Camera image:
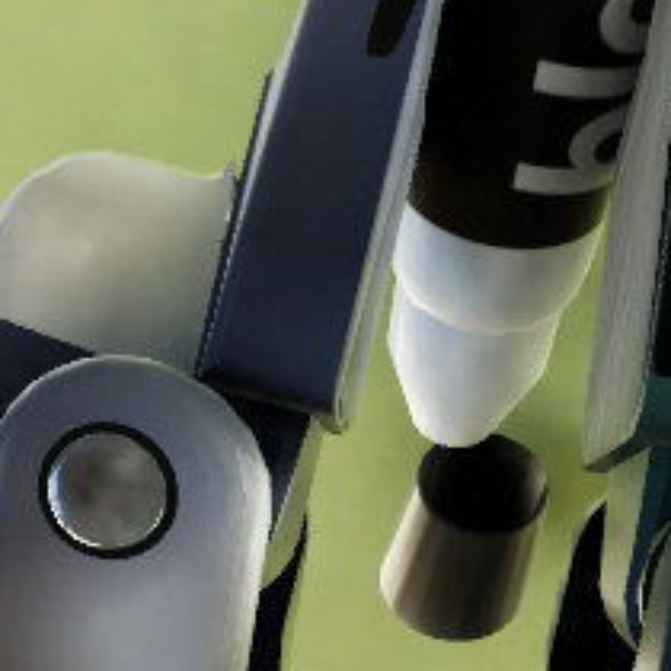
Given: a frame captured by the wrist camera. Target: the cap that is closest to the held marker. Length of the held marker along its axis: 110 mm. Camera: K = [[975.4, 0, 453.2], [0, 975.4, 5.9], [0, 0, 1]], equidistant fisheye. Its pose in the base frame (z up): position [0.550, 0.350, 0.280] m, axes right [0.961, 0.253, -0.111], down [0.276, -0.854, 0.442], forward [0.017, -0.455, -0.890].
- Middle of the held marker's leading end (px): (453, 415)
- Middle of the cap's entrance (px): (483, 482)
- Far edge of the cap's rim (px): (496, 435)
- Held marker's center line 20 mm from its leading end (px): (486, 261)
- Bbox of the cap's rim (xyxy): [419, 432, 547, 535]
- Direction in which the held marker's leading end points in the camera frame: [-0.14, 0.90, 0.42]
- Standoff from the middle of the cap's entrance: 17.8 mm
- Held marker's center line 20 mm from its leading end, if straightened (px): (489, 265)
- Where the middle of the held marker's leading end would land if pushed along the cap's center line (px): (428, 514)
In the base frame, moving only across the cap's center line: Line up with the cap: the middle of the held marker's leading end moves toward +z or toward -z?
-z
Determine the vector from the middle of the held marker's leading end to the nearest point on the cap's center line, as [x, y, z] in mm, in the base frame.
[5.6, 0.5, -5.8]
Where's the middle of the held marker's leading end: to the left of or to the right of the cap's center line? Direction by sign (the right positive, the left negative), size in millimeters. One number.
-4.9
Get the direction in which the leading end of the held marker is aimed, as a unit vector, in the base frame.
[0.12, -0.99, 0.04]
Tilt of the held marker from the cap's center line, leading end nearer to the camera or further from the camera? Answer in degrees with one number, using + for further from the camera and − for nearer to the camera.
-1
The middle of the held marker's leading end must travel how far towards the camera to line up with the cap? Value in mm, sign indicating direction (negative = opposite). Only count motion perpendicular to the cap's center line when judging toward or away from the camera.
-6.4
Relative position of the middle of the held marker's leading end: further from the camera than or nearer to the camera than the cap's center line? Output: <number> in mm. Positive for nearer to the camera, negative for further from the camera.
6.4
